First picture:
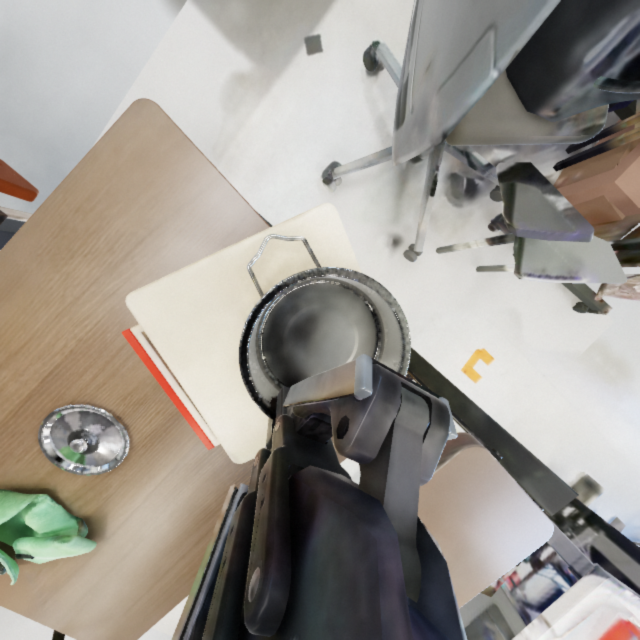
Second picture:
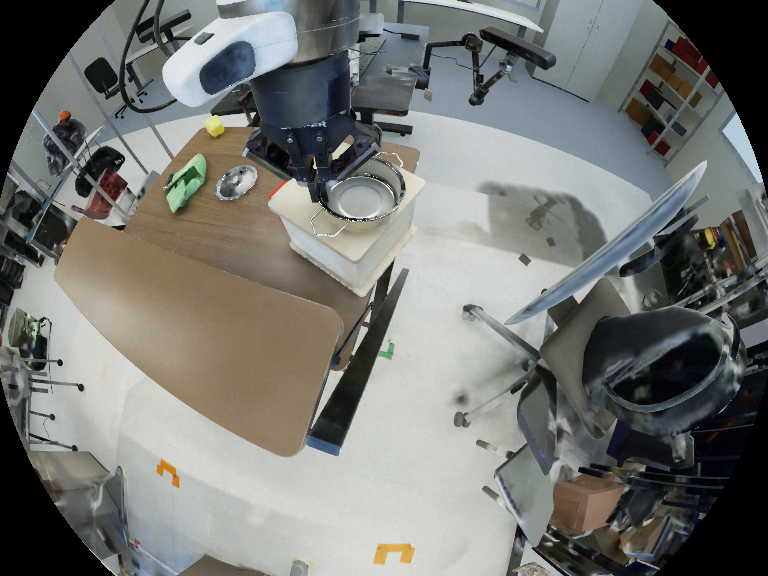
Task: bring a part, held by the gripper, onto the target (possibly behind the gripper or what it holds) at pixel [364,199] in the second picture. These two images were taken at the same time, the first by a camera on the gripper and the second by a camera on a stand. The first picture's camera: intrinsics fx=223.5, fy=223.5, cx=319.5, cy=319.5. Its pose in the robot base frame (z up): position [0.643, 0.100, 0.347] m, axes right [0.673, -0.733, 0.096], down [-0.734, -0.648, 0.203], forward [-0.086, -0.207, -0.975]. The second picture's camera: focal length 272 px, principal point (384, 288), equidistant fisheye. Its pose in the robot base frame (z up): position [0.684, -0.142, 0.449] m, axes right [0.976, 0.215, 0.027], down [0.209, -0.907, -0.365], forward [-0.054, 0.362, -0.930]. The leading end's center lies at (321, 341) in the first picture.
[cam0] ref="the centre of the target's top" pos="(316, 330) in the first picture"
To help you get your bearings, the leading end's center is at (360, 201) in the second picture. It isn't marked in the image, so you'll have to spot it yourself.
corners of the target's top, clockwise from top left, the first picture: (201, 258), (333, 196), (409, 389), (303, 438)
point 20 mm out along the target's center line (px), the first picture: (319, 338)
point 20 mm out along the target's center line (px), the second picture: (364, 188)
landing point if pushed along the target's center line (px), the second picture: (360, 203)
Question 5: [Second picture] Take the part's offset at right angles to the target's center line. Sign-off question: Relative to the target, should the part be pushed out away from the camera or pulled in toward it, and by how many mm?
Out away from the camera, 5.7 mm
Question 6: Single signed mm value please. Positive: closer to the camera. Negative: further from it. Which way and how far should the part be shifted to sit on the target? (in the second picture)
-5.7
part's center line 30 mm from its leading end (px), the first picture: (329, 356)
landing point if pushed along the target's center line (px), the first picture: (321, 340)
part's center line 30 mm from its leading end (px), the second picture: (360, 185)
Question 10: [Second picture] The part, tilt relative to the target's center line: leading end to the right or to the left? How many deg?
left, 2°
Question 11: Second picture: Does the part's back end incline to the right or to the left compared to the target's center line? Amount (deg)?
right, 2°
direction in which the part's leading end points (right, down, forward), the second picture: [-0.07, 0.33, 0.94]
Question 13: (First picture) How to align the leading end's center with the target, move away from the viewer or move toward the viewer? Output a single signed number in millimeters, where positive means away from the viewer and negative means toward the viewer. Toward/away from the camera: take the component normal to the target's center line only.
-7.7
